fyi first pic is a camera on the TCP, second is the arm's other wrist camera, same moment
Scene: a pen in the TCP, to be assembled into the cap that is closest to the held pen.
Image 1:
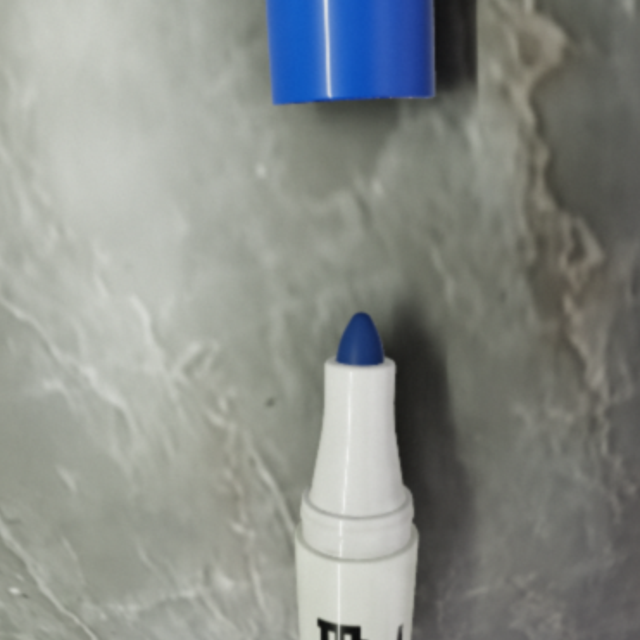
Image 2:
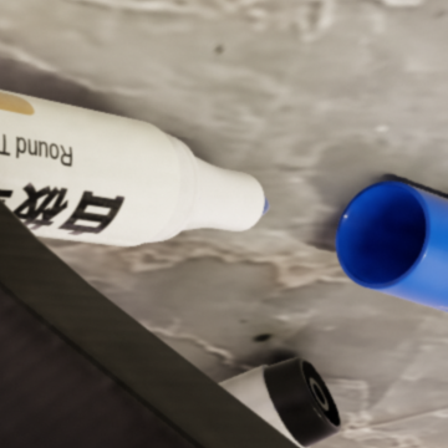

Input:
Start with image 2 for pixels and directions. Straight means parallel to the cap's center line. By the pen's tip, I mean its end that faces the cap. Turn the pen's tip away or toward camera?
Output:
toward

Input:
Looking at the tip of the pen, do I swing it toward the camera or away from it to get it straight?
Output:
Toward

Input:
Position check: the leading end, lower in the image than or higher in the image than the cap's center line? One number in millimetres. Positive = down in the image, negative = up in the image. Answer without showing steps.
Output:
1

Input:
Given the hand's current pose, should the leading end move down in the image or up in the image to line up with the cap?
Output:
up

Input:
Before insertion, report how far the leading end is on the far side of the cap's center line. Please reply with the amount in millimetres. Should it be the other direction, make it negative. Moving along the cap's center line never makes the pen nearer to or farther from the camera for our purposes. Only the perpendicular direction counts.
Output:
-2

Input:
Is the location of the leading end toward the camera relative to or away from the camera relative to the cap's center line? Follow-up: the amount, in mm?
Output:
toward, 2 mm

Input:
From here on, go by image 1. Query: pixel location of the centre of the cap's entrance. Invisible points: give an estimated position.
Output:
x=353, y=99

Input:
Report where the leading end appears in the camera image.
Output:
x=361, y=311

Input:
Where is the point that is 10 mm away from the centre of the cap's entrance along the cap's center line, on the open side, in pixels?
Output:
x=358, y=203

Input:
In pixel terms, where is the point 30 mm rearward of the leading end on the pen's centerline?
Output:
x=355, y=578

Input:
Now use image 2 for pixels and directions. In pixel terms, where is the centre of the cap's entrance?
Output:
x=380, y=234

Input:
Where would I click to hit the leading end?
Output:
x=265, y=206

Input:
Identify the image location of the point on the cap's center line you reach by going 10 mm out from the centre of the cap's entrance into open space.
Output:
x=322, y=214

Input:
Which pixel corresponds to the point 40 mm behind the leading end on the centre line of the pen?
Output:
x=18, y=164

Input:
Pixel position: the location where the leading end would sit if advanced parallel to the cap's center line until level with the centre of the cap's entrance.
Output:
x=387, y=246

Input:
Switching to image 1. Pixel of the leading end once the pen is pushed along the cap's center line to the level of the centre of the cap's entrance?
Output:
x=351, y=99
